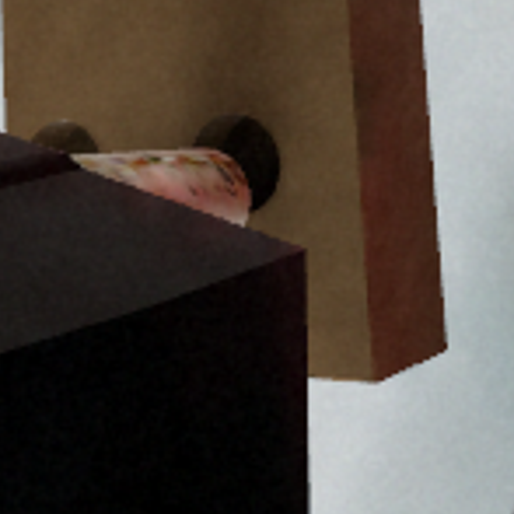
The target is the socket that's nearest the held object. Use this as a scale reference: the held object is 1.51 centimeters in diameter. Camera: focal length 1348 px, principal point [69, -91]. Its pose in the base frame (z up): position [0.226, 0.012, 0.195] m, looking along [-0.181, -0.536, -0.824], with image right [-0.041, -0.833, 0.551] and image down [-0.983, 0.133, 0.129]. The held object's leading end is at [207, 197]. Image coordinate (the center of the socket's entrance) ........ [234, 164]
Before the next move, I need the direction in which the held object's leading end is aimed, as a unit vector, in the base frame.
[-0.29, -0.88, -0.37]
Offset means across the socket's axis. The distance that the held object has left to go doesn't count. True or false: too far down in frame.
True
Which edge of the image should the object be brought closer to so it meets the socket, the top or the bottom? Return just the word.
top
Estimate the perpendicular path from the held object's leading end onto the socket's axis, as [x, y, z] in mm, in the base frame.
[4.7, -1.4, -0.3]
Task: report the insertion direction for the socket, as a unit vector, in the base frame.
[-0.28, -0.89, -0.36]
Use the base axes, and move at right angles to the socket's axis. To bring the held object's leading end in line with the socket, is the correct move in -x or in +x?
+x
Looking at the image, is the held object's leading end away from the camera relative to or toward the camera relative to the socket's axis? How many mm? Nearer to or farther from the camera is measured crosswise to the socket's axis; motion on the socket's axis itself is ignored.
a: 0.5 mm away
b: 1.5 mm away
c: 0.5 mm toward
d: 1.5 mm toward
b
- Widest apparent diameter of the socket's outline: 103 px
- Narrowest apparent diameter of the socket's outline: 89 px
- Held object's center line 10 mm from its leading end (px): [177, 200]
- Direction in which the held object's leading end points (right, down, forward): [0.54, 0.12, 0.83]
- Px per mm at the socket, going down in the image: 6.3
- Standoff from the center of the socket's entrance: 7.5 mm
